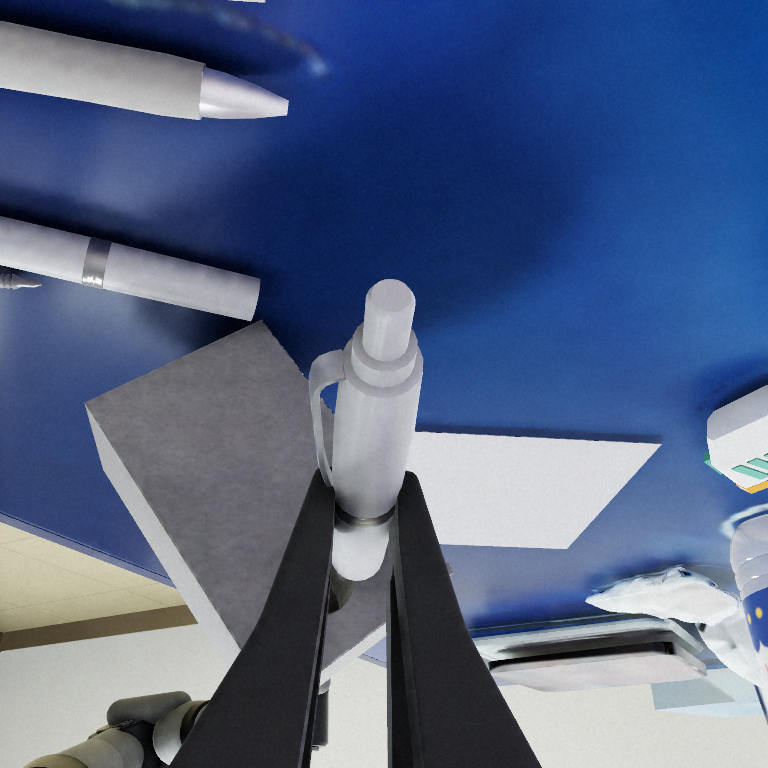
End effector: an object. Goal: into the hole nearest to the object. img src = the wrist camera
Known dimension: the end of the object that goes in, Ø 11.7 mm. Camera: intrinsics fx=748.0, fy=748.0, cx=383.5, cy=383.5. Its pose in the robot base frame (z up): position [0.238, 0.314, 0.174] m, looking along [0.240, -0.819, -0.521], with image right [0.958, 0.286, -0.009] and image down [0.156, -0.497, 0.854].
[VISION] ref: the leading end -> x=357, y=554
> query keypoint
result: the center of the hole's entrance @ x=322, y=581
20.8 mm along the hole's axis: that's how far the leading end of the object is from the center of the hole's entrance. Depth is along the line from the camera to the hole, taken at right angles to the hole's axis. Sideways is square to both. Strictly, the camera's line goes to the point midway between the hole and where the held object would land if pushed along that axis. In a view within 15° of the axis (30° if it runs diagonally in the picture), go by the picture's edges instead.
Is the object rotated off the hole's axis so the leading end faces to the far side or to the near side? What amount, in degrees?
Far side, 6 degrees
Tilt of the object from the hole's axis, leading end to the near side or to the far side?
Far side
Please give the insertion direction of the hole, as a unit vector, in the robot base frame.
[0.09, -1.00, 0.00]
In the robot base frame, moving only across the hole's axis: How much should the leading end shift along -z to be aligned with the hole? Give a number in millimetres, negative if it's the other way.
0
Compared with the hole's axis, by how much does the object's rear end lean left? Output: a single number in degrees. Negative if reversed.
6
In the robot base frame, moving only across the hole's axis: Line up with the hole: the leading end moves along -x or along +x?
-x
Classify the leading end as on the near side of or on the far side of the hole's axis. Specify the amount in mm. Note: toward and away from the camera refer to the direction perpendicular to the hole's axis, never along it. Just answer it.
Far side, 2 mm
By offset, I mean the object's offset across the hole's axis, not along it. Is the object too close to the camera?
No.
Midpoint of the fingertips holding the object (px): x=364, y=483
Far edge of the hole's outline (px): x=336, y=553
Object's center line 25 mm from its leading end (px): x=361, y=517
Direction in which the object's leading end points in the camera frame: [-0.06, 0.47, 0.88]
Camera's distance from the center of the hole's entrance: 18.4 cm
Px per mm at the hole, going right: 4.2
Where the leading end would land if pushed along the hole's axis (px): x=342, y=582
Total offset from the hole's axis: 5 mm
